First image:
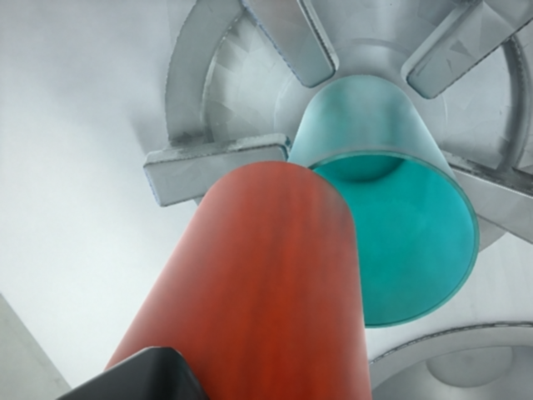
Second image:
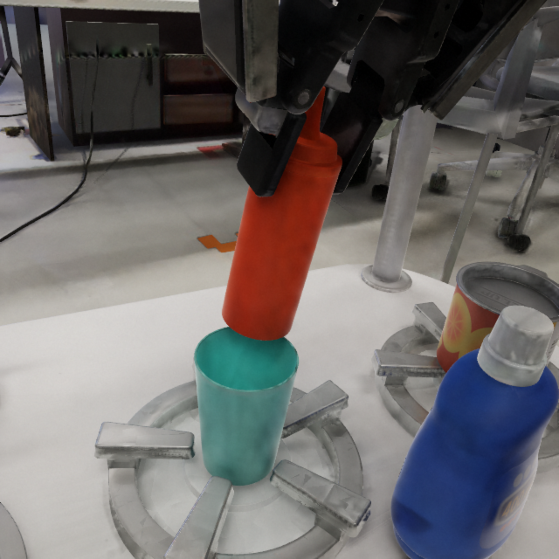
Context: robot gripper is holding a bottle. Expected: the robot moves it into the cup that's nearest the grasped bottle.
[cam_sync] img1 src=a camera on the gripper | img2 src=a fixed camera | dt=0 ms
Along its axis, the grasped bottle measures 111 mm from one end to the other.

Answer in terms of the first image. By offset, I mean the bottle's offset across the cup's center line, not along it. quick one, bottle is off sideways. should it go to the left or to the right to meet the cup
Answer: to the right
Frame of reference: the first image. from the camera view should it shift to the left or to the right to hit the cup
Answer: to the right
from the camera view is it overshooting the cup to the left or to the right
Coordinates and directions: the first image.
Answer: to the left
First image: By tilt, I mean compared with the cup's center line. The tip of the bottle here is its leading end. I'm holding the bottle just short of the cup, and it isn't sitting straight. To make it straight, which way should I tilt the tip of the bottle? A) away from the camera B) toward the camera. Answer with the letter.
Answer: B
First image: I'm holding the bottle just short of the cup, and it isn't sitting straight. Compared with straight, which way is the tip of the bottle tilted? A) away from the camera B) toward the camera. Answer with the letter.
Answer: A
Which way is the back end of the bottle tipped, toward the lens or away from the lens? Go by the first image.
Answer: Toward the lens
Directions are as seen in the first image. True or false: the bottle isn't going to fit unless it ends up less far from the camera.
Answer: False
